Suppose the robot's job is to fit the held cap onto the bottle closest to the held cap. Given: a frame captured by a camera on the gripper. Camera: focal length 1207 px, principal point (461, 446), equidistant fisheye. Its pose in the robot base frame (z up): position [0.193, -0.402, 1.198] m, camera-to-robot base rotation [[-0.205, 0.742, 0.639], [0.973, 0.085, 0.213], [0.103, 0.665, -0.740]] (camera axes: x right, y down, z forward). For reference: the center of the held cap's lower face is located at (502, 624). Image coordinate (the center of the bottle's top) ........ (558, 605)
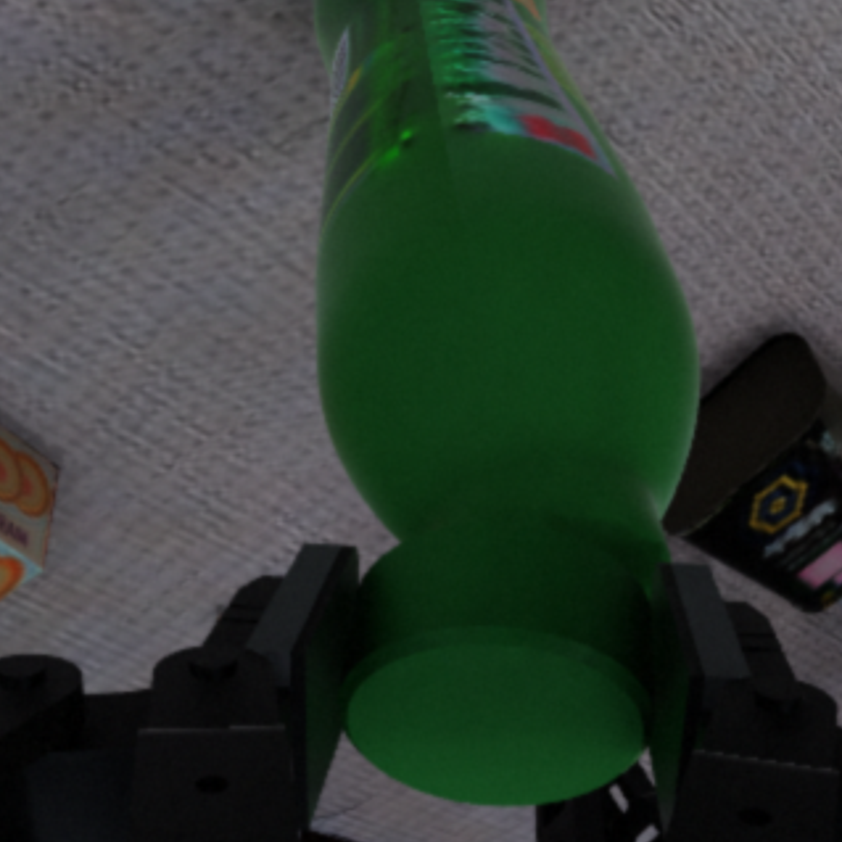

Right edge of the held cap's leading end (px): (652, 616)
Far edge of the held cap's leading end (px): (520, 708)
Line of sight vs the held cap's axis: 52°
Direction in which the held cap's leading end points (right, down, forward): [0.08, -0.69, 0.72]
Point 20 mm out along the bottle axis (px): (582, 721)
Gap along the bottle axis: 5.6 mm
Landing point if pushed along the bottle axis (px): (497, 592)
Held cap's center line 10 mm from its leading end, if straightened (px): (512, 683)
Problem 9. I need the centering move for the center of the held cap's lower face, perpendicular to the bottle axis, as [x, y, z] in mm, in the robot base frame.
[1.9, 9.4, 0.0]
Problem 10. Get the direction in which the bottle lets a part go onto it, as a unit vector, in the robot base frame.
[0.00, 0.00, -1.00]
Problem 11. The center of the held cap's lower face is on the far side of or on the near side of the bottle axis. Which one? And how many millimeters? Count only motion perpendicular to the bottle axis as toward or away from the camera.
Near side, 5.2 mm
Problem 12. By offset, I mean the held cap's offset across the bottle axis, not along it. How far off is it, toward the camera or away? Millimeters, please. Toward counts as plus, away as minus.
+5.2 mm
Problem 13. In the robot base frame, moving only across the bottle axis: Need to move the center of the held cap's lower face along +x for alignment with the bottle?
Yes
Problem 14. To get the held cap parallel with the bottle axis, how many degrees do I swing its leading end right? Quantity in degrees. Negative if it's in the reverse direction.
-10
